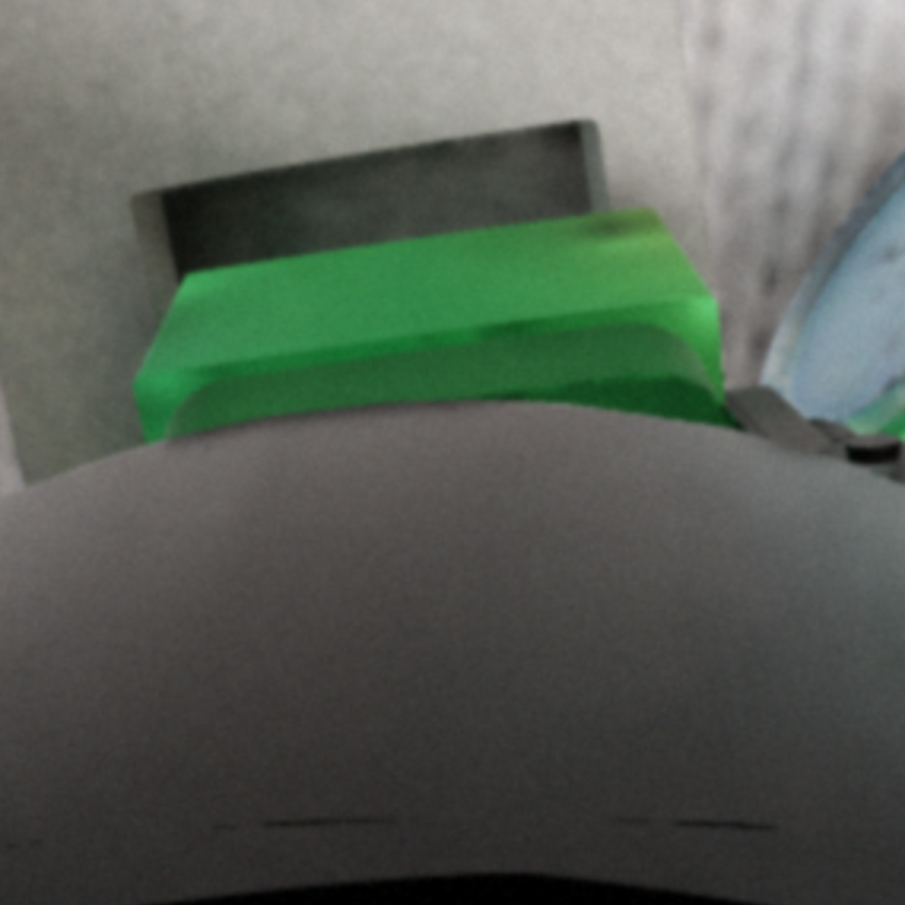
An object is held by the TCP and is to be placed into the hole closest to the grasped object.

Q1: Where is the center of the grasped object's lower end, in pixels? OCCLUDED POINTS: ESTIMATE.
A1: [451, 458]
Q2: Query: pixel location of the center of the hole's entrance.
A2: [399, 381]
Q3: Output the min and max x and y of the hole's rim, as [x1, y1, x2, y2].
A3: [128, 117, 653, 626]
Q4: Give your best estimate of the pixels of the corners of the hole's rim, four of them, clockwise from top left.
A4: [128, 194], [597, 117], [653, 563], [218, 626]
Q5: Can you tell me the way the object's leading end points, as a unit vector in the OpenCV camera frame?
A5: [0.04, -0.44, 0.90]
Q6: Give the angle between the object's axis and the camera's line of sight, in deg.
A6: 23°
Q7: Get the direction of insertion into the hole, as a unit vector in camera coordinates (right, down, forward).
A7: [0.05, -0.34, 0.94]
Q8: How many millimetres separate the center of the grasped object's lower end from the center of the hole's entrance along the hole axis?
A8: Hard to tell when looking along the axis: probably 0 to 14 mm. A side view would settle it.
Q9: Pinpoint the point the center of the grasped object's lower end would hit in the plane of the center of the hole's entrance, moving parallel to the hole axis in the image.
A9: [450, 449]
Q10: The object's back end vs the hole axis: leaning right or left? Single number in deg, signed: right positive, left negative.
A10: 0
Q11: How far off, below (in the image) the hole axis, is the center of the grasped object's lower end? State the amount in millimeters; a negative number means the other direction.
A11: 9.5
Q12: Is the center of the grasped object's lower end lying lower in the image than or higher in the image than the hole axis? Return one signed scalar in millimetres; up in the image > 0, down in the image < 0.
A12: -9.5
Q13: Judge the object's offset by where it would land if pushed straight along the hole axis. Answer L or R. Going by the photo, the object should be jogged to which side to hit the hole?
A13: L
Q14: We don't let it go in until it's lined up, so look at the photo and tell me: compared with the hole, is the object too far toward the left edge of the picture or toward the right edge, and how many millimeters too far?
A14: Toward the right edge, 7.1 mm
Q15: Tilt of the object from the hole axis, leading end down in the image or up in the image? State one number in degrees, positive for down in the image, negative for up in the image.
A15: -6
